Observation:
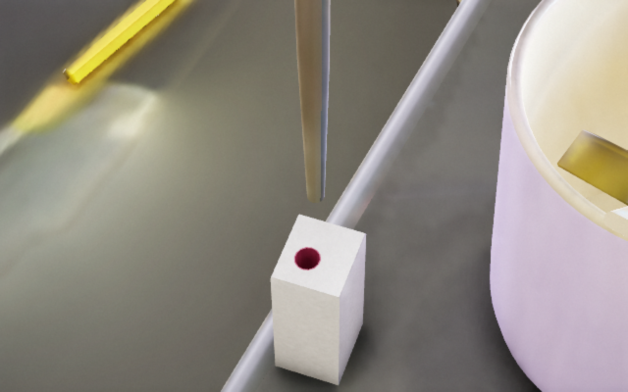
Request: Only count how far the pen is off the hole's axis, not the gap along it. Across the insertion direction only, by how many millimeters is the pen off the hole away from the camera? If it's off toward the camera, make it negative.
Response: -6 mm

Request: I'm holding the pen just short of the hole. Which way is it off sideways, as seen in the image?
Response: Right.
